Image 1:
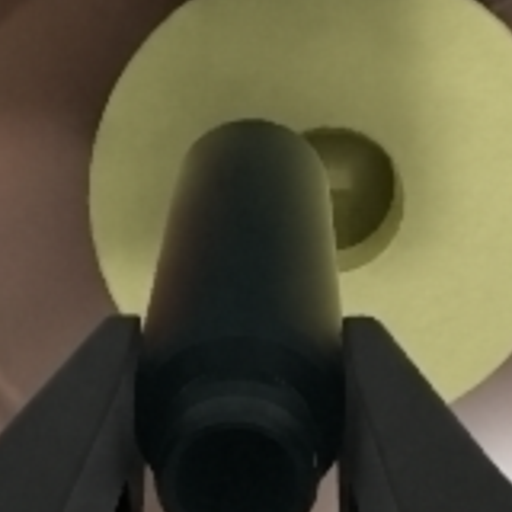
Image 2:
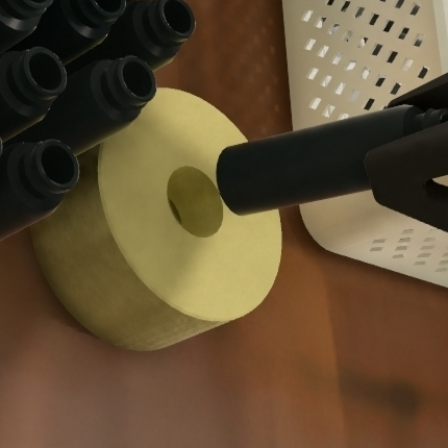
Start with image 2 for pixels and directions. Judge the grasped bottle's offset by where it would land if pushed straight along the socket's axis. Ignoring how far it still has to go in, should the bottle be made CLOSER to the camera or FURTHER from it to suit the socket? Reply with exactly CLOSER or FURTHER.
FURTHER
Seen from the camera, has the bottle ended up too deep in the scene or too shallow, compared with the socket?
Too shallow
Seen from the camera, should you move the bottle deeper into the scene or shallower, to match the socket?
Deeper
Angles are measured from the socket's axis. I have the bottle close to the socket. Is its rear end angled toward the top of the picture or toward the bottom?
Bottom
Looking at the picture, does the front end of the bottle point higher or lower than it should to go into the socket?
higher
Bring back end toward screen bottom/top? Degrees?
Toward screen top, 11.2°
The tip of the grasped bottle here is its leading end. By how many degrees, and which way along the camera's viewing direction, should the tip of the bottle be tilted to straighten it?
6.1° away from the camera
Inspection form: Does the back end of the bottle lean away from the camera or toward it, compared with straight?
The back end leans 6.1° away from the camera.
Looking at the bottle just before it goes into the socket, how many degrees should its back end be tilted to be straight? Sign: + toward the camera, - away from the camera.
+6.1°
